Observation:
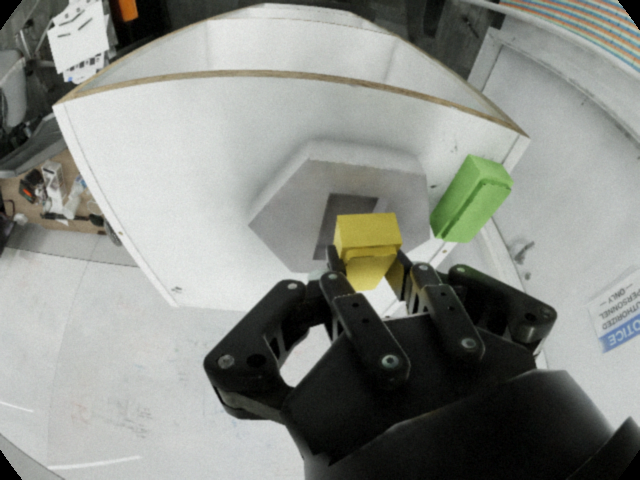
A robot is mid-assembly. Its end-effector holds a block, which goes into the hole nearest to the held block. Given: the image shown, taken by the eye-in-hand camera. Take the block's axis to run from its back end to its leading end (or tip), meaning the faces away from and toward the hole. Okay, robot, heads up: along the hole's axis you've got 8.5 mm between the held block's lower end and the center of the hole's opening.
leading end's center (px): [358, 242]
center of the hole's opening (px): [346, 233]
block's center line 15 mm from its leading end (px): [361, 263]
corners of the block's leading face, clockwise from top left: [337, 215], [394, 212], [372, 260], [330, 263]
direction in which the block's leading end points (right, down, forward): [-0.09, -0.88, 0.48]
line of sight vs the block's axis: 63°
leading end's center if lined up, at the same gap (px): [348, 243]
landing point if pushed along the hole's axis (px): [356, 231]
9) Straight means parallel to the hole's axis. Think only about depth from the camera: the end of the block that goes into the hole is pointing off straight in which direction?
Toward the camera
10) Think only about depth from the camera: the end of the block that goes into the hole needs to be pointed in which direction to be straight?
Away from the camera
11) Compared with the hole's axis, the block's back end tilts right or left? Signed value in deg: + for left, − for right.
-1
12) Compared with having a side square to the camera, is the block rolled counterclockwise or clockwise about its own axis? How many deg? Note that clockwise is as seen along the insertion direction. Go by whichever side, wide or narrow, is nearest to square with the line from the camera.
13° clockwise
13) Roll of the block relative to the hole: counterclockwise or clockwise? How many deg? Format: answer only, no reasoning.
8° counterclockwise
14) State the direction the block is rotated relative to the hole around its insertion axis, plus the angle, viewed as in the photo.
counterclockwise, 8°
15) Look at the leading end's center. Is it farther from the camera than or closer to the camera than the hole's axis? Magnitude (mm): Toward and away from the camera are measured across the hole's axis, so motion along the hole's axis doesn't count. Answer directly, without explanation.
0.2 mm closer
